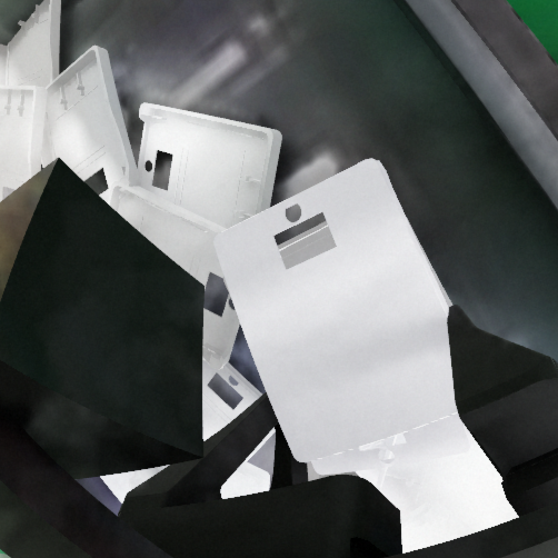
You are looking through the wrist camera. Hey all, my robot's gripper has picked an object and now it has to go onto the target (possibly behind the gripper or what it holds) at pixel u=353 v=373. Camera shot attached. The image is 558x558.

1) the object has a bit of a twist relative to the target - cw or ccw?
ccw

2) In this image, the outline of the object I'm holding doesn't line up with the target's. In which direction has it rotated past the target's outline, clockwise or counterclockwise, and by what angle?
Counterclockwise, 7°.

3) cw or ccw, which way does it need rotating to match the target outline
cw

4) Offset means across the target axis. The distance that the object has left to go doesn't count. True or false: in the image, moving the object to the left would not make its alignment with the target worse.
True

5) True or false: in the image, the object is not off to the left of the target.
True

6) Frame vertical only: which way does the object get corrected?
Toward the bottom

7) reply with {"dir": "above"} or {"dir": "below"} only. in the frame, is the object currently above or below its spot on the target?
{"dir": "above"}

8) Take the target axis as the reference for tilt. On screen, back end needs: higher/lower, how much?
Lower, 12°
